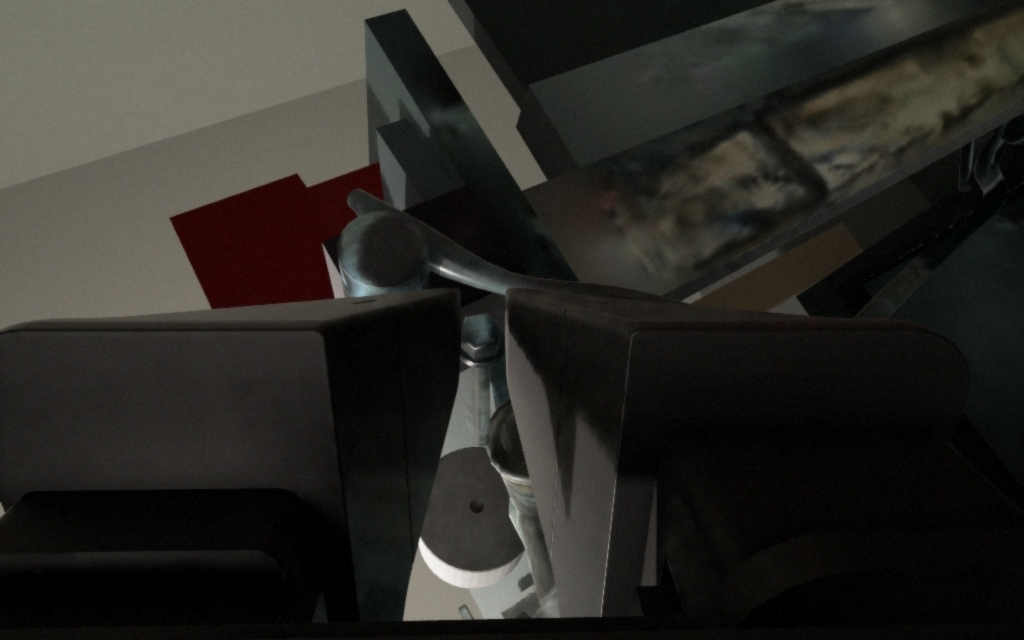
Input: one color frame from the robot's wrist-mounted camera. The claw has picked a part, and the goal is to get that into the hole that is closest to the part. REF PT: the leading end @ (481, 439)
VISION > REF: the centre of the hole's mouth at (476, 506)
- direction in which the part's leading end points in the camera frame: [-0.04, 0.52, 0.86]
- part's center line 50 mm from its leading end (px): (480, 354)
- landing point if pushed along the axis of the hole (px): (472, 506)
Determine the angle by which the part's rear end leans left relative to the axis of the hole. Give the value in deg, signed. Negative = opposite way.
3
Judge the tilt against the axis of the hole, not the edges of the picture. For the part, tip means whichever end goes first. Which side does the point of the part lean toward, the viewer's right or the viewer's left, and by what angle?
The viewer's right, 3°
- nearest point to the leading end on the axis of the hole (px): (487, 438)
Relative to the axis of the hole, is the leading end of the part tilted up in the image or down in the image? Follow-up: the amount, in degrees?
0°
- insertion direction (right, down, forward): [-0.09, 0.51, 0.85]
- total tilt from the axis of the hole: 3°
